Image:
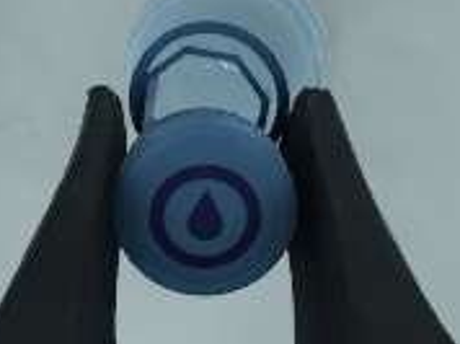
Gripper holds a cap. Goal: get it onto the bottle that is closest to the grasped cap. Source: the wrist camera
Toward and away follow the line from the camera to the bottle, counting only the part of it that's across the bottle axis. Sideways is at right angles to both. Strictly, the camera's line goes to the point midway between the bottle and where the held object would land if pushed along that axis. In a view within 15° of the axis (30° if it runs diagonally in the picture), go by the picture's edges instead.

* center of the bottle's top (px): (200, 114)
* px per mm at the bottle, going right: 5.5
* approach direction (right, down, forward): [0.03, -0.33, 0.94]
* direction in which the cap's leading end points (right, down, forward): [-0.10, -0.32, 0.94]
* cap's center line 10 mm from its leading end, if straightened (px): (197, 211)
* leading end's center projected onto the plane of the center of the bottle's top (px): (205, 185)
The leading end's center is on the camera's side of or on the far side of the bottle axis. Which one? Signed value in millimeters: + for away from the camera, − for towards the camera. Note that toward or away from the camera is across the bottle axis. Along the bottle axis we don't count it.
+13
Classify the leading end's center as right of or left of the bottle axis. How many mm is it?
right, 6 mm
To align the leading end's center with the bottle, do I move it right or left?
left
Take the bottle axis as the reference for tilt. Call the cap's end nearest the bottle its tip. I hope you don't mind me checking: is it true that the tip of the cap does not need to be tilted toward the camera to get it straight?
No
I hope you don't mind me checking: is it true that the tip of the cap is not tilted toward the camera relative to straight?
Yes
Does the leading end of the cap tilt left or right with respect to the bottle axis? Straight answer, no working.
left
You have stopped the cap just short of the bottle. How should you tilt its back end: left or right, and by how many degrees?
Left, 7°
